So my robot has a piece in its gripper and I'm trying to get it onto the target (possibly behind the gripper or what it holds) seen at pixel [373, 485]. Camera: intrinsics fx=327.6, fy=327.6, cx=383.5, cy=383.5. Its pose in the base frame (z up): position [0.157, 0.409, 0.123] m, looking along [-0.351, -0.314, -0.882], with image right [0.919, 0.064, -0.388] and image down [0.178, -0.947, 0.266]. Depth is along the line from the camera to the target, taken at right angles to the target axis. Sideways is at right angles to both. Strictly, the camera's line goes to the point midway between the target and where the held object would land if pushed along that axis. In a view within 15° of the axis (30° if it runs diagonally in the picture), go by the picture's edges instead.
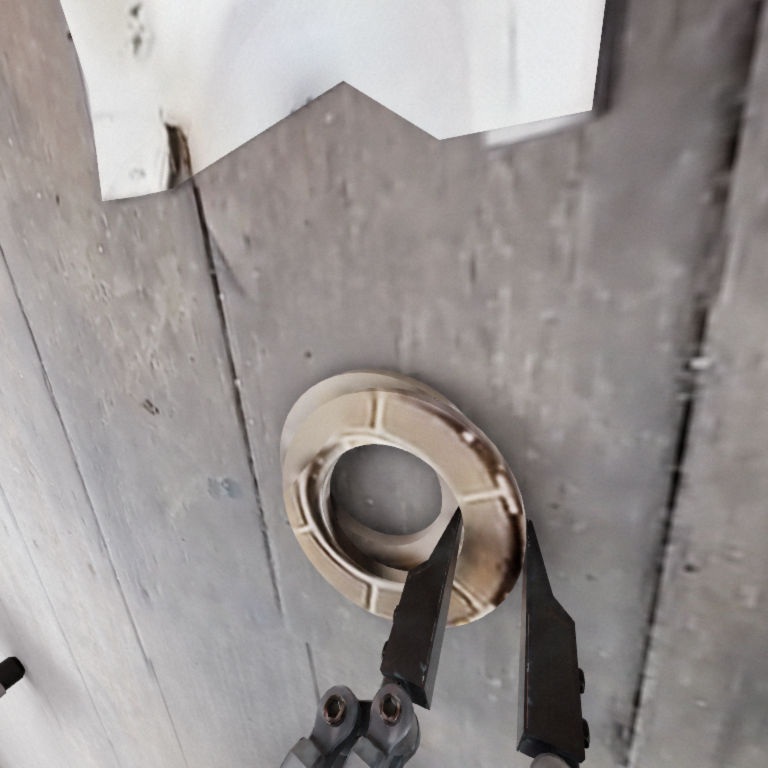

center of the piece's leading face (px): (392, 506)
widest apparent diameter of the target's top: 239 px
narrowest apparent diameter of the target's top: 184 px
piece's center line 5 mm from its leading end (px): (388, 513)
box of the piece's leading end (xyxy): [292, 387, 526, 614]
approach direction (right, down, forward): [0.39, -0.27, 0.88]
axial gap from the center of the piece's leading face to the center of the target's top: 4.9 mm
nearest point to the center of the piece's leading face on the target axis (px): (369, 492)
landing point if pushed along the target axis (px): (396, 500)
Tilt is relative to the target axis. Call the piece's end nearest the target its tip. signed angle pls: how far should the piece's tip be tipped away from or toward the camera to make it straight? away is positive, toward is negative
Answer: -3°
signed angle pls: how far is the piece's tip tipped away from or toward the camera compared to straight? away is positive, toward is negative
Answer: +3°
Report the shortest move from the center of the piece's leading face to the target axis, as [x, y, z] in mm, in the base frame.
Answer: [-11.2, 3.4, 0.0]
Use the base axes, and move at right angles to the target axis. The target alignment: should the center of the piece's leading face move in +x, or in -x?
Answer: -x
